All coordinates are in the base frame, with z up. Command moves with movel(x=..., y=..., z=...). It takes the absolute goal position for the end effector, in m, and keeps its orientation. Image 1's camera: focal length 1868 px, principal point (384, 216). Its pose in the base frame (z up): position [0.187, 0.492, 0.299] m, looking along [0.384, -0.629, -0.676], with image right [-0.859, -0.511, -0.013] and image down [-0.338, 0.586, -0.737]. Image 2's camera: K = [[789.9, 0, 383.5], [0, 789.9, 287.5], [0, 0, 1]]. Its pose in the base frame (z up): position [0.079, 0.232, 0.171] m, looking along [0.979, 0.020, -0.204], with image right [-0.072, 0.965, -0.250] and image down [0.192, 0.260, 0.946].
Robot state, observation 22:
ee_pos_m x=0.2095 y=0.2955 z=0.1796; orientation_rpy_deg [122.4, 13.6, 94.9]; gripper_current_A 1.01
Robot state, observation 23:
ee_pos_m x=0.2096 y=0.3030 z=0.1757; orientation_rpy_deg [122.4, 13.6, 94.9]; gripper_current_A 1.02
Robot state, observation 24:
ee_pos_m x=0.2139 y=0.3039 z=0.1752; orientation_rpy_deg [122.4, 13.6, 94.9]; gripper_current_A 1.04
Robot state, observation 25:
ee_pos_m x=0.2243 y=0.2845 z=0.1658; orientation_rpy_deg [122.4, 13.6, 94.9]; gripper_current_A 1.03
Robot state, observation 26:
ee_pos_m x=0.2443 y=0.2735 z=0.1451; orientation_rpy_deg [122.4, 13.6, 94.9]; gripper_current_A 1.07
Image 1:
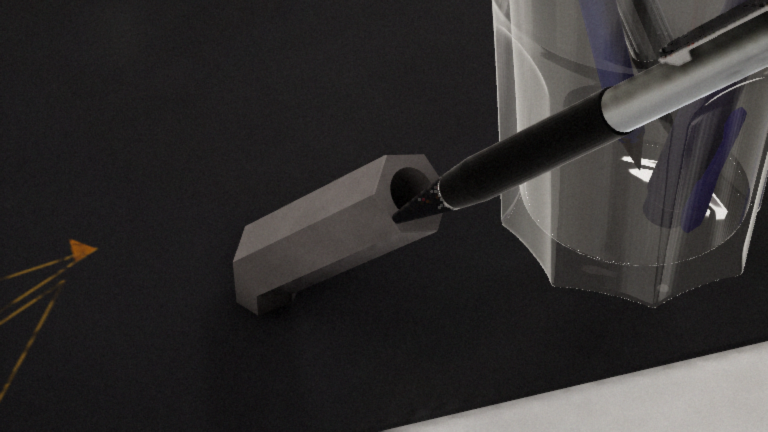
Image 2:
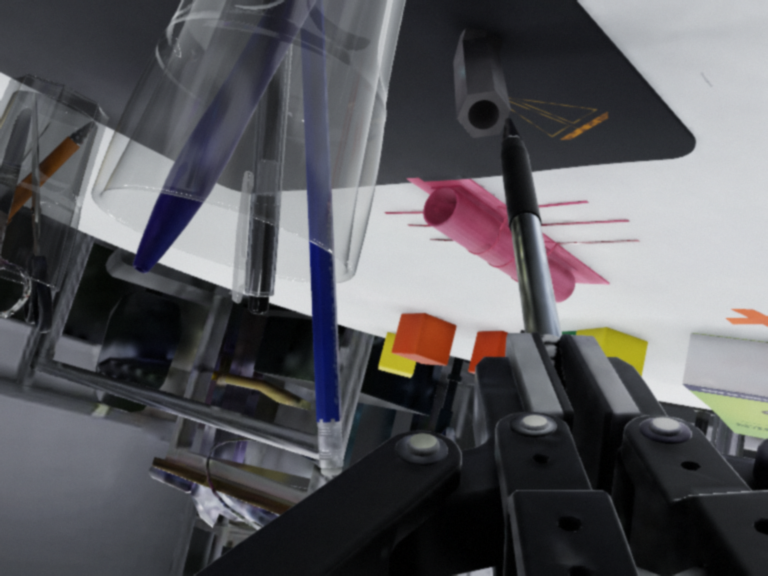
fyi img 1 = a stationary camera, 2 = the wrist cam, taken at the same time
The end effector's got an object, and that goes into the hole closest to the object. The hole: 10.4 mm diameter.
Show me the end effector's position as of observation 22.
x=0.2095 y=0.2955 z=0.1796
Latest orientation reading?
[122.4, 13.6, 94.9]
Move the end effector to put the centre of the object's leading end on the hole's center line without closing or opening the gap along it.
movel(x=0.2443, y=0.2653, z=0.1461)
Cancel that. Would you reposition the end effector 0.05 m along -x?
movel(x=0.1943, y=0.2735, z=0.1451)
